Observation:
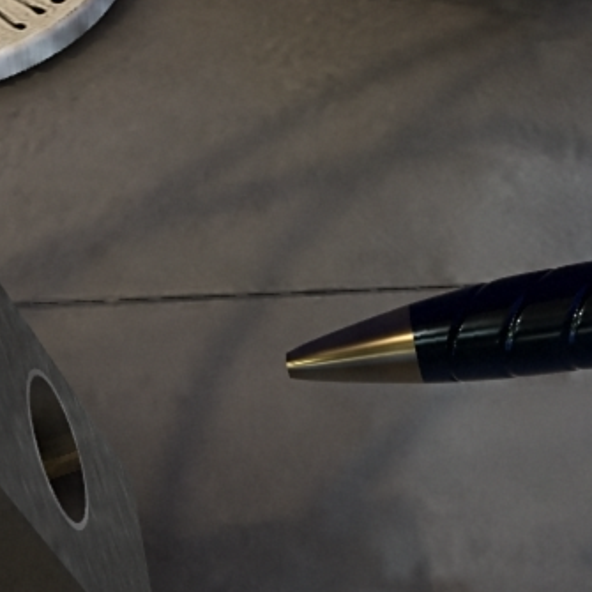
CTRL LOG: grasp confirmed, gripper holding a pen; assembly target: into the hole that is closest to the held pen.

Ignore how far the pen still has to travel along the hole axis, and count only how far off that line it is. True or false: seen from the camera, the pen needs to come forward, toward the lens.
True
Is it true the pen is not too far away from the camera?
No
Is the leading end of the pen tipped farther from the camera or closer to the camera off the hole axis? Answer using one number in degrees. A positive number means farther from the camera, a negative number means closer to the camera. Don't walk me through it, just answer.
3.9
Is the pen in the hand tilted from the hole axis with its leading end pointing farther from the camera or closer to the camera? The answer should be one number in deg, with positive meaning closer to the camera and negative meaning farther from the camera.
-3.9
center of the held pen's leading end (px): (288, 365)
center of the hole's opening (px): (58, 448)
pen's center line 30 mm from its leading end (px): (568, 318)
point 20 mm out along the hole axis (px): (232, 387)
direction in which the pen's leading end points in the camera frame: [-0.97, 0.19, 0.16]
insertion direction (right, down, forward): [-0.94, 0.34, 0.07]
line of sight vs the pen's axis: 81.0°
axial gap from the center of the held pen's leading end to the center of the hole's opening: 26.4 mm
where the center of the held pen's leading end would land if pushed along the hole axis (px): (60, 444)
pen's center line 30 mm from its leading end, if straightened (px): (554, 273)
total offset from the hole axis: 1.6 mm
